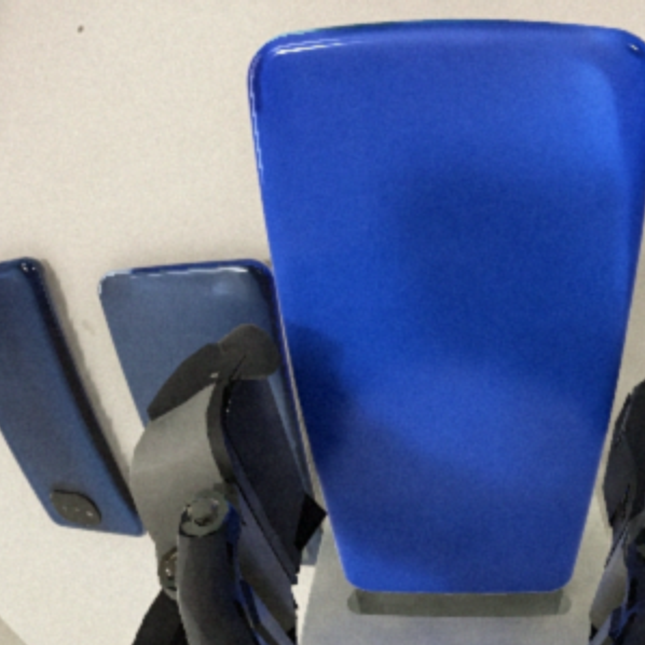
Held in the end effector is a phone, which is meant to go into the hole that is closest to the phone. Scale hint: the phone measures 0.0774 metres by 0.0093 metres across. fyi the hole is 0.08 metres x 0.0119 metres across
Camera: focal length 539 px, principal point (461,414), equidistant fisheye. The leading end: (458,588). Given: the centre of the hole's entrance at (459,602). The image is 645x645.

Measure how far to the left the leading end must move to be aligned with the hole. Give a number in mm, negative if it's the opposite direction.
-0.4
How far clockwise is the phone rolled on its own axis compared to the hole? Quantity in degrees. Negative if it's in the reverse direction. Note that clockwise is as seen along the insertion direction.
1
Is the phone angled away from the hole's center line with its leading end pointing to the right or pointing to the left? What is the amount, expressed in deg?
Right, 1°
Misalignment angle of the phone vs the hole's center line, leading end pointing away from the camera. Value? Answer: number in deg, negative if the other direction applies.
1
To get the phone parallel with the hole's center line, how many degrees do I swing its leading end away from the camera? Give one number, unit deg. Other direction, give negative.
-1
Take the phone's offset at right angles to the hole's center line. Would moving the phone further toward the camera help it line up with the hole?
Yes
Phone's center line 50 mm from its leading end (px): (456,488)
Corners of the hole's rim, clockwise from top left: (350,586), (568,587), (573,614), (345,613)
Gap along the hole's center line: 7.0 mm
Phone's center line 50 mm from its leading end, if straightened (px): (459,486)
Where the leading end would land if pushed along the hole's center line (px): (458,599)
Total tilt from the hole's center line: 1°
